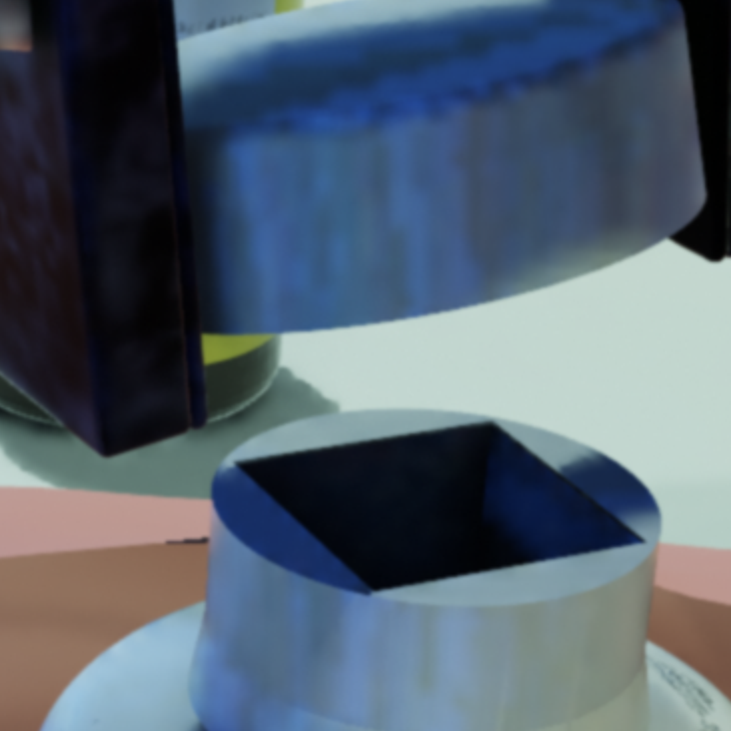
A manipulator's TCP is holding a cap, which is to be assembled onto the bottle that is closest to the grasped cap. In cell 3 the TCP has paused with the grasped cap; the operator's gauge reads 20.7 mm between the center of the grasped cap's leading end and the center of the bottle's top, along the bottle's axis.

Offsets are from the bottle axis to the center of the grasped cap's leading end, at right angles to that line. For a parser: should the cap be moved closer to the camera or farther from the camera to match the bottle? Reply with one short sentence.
It should be moved farther from the camera.

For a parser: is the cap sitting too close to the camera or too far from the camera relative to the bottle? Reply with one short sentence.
It is too close to the camera.

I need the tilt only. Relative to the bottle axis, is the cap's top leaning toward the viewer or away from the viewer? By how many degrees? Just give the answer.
Away, 7 degrees

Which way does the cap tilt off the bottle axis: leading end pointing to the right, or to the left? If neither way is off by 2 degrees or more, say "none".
Right

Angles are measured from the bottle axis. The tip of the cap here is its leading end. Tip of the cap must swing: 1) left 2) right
1

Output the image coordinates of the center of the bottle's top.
(436, 500)

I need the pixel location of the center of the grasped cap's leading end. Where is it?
(397, 238)

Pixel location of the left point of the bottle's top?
(210, 482)

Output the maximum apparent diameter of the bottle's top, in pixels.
451 px

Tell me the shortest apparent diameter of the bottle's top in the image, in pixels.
196 px

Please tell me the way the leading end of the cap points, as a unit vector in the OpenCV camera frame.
[0.17, 0.91, 0.39]

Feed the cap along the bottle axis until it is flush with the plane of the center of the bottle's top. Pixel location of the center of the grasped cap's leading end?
(375, 528)

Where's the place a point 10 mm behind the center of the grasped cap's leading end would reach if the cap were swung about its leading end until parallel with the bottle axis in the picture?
(409, 86)

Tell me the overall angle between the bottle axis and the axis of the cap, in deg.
15 degrees
